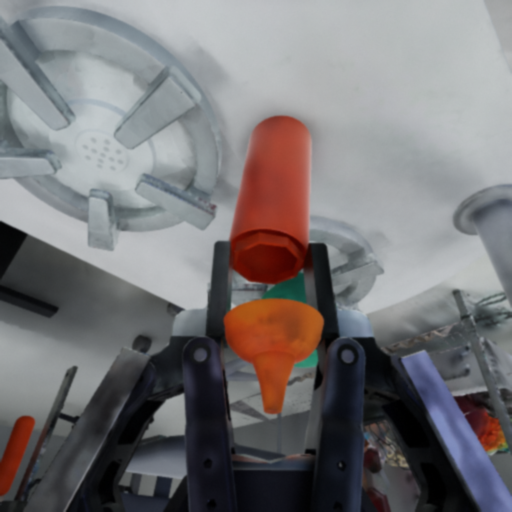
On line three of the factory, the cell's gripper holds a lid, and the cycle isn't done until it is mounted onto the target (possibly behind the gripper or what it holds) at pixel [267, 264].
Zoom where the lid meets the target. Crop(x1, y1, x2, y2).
crop(160, 190, 450, 480)
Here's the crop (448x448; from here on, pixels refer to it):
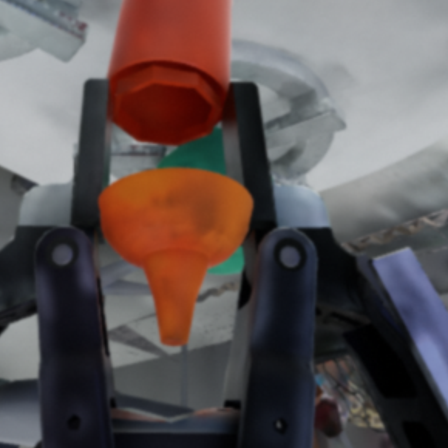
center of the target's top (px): (165, 115)
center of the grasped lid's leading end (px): (174, 207)
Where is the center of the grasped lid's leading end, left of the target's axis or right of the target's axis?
right
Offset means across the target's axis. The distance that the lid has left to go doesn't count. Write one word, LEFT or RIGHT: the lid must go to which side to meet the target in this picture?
LEFT
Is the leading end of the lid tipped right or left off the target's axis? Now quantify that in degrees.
3.1 degrees left
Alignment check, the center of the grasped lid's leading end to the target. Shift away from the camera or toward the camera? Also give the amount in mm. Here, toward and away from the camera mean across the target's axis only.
3 mm away
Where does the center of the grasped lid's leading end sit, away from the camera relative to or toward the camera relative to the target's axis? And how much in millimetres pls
3 mm toward
